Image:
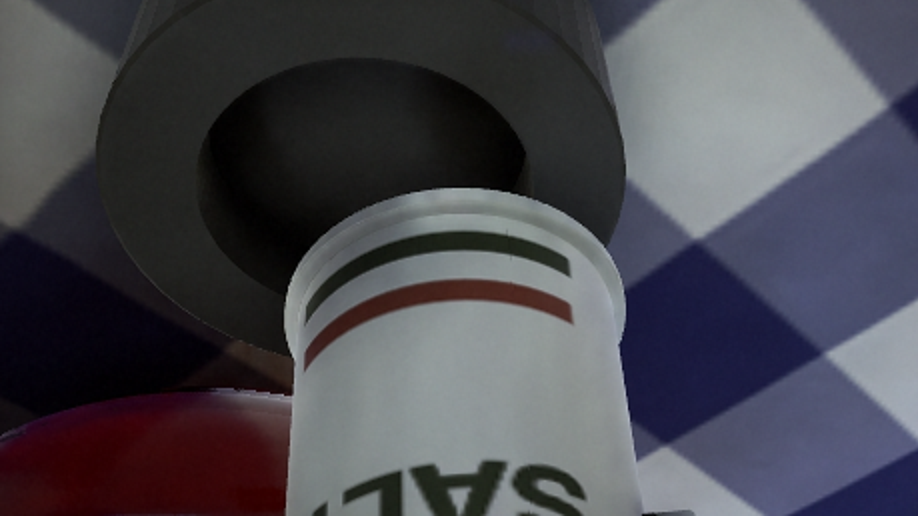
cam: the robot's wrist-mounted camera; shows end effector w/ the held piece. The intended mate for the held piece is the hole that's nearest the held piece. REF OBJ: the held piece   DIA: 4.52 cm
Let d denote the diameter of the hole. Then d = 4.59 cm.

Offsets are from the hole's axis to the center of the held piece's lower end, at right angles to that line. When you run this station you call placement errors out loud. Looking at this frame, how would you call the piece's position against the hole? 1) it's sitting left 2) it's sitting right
2
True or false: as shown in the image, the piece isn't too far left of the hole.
True
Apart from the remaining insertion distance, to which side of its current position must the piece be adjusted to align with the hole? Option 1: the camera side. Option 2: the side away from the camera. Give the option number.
1
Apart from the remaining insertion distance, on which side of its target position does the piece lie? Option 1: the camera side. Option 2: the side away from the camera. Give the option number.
2
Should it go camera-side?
Yes.
